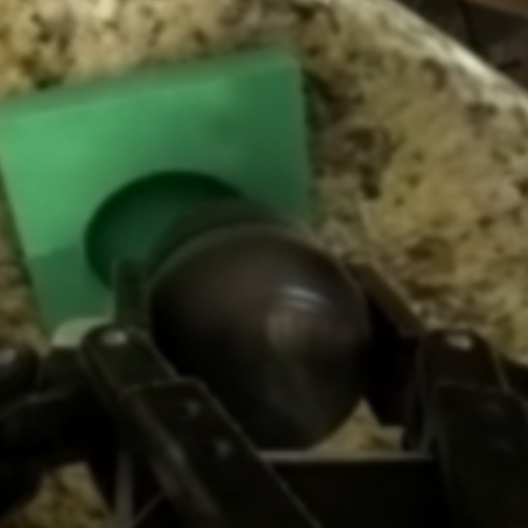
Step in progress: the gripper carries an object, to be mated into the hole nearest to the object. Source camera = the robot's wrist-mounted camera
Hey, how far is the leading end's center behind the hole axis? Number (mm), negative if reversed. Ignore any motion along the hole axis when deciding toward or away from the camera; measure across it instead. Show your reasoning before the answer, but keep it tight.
Leading end at [232, 283], hole at [174, 260]
Gap along the axis ≈ 20.7 mm
Pushed straight in, it lands at [222, 246]
Its miss has a component of 4.4 px toward the viewer
Scale that way ≈ 3.13 px/mm
Offset = 4.4 / 3.13 = 1.4 mm
So: -1.4
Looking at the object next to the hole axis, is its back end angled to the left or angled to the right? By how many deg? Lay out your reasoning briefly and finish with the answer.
Leading end at [232, 283]
30 mm back along its center line: [253, 352]
If it were straight, that would be at [251, 354]
The difference has a component of 2.2 px to the right
At about 4.65 px/mm, that's 2.2 / 4.65 = 0.5 mm
Its back end leans asin(0.5 / 30) = 1° that way, so its leading end points to the left
So: 1° right
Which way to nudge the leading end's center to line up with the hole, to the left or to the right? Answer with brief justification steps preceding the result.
Leading end at [232, 283], hole at [174, 260]
Gap along the axis ≈ 20.7 mm
Pushed straight in, it lands at [222, 246]
Its miss has a component of 49.1 px to the right
Scale that way ≈ 3.58 px/mm
Offset = 49.1 / 3.58 = 13.7 mm
So: left
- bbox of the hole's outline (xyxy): [80, 171, 269, 338]
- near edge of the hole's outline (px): [155, 172]
